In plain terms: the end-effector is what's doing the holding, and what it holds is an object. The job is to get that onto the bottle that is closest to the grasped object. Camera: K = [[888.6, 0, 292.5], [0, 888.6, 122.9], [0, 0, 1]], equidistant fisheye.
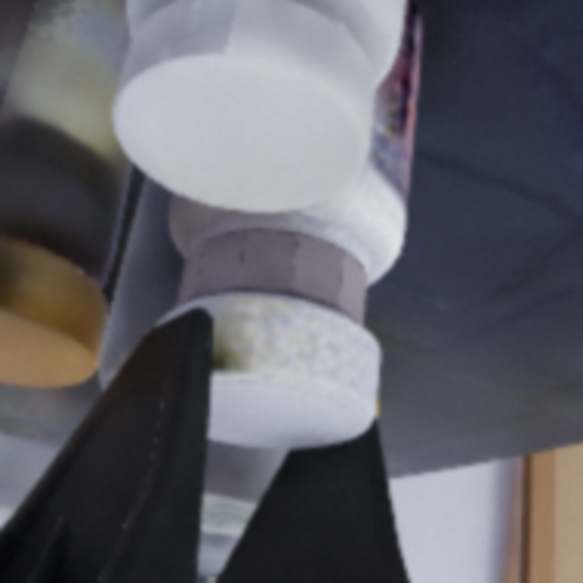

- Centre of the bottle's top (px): (270, 328)
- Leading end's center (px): (269, 339)
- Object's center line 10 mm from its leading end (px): (262, 395)
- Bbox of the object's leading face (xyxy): [160, 288, 380, 379]
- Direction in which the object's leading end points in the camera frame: [0.10, -0.79, 0.60]
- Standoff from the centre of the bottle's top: 3 mm
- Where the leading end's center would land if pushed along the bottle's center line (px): (271, 324)
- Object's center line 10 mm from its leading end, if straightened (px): (262, 396)
